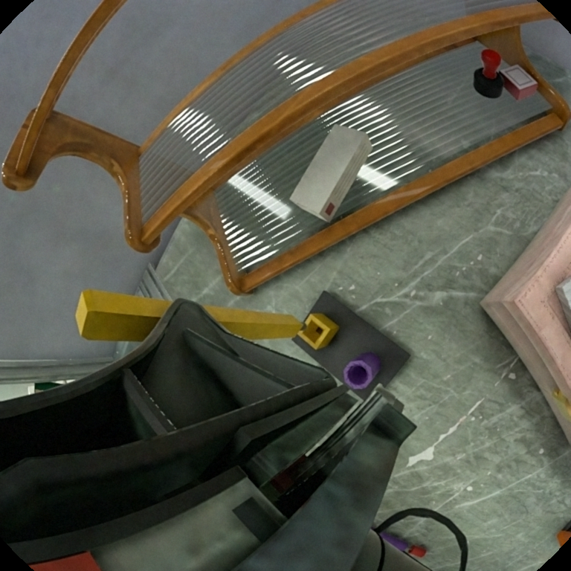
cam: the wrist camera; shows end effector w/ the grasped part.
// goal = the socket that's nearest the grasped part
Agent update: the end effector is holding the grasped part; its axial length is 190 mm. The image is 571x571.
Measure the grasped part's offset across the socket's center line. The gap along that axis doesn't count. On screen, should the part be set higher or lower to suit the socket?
lower
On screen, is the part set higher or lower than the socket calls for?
higher
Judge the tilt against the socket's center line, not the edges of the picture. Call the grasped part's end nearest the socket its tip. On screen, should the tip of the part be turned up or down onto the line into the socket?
up
